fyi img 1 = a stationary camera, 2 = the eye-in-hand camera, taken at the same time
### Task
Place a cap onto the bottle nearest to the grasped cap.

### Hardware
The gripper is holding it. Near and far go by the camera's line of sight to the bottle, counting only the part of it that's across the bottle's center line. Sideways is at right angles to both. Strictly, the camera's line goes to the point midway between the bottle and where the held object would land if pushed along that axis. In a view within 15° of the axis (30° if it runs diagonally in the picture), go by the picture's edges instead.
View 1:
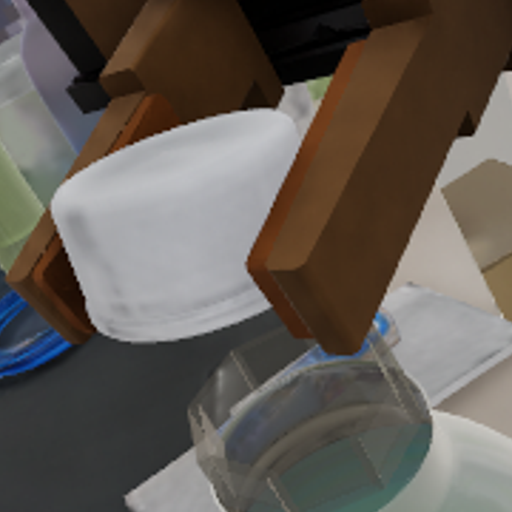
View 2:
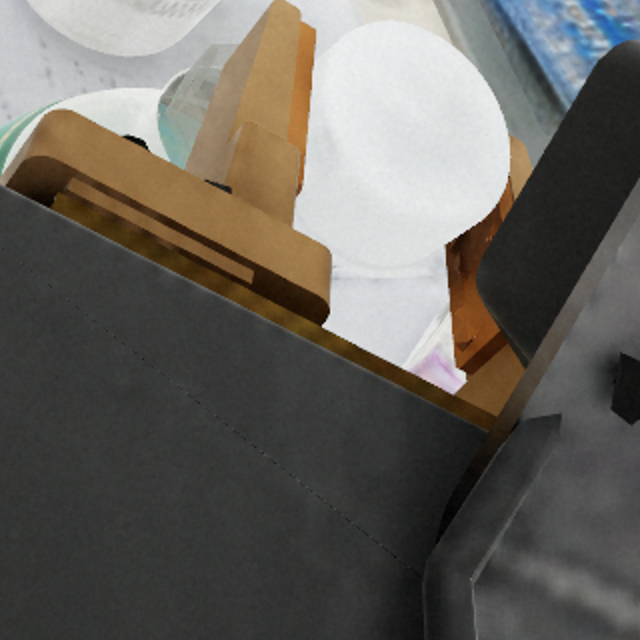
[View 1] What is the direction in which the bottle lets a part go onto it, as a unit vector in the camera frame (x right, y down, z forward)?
[0.47, 0.74, 0.48]
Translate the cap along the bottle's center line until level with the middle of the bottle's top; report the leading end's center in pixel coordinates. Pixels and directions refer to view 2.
[323, 198]
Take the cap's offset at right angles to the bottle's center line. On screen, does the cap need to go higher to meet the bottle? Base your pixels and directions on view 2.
Yes
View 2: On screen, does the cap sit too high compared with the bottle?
No
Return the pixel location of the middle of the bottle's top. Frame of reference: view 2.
[266, 109]
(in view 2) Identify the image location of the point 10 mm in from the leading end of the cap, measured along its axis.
[398, 136]
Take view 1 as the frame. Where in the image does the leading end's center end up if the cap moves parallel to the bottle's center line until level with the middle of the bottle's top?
[239, 329]
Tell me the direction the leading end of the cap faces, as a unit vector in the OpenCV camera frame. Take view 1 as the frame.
[0.33, 0.86, 0.39]
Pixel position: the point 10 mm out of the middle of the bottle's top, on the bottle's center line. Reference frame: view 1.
[249, 321]
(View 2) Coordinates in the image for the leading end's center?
[358, 166]
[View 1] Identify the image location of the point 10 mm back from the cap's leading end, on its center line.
[183, 202]
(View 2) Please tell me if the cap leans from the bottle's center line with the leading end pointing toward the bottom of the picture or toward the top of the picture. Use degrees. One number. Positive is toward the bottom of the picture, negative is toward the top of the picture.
-2
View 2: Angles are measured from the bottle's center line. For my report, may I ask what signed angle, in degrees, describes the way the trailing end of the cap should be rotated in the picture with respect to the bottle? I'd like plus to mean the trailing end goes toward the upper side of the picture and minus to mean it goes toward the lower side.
+2°
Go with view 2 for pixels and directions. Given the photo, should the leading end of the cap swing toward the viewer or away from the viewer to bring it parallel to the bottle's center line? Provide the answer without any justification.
toward
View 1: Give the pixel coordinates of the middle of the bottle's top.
[287, 389]
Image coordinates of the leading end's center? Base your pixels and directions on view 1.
[209, 277]
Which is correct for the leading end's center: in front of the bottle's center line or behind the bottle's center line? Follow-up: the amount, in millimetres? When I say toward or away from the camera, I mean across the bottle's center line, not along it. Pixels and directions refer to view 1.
behind, 15.3 mm
